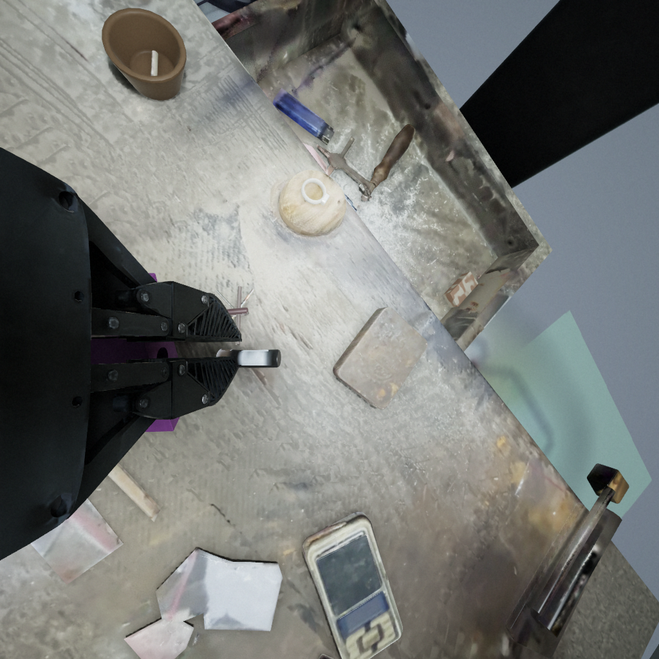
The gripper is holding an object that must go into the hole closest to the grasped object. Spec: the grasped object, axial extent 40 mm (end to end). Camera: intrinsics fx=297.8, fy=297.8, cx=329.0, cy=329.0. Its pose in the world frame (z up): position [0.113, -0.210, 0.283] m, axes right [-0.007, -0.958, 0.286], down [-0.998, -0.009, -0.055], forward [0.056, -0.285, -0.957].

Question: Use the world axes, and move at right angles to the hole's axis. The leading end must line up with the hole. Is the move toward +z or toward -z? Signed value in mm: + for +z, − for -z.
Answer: 5.8

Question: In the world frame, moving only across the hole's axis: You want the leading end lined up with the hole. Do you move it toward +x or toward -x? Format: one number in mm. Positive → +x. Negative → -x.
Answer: 0.4

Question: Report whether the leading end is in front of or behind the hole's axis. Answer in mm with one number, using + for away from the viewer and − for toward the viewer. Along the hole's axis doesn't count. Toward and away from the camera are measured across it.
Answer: 6.0

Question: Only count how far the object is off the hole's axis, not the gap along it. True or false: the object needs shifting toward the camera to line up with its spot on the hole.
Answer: True

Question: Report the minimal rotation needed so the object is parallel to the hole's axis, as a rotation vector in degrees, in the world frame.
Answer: [15, 0, 1]

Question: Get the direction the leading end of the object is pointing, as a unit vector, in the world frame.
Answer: [0.01, 0.89, -0.45]

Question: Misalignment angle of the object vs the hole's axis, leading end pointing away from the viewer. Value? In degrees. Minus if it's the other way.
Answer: 15

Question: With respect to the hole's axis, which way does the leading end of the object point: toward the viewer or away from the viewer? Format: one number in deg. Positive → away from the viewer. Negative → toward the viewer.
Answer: 15

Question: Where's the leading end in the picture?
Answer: [219, 357]

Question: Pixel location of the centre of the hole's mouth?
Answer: [162, 358]

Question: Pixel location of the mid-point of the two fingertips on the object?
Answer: [223, 357]

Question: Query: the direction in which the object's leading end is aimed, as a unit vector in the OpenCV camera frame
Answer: [-0.98, 0.01, 0.17]

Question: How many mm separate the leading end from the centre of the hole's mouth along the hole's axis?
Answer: 32.3 mm

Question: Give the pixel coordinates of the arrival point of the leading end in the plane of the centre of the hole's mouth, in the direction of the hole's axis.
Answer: [167, 358]
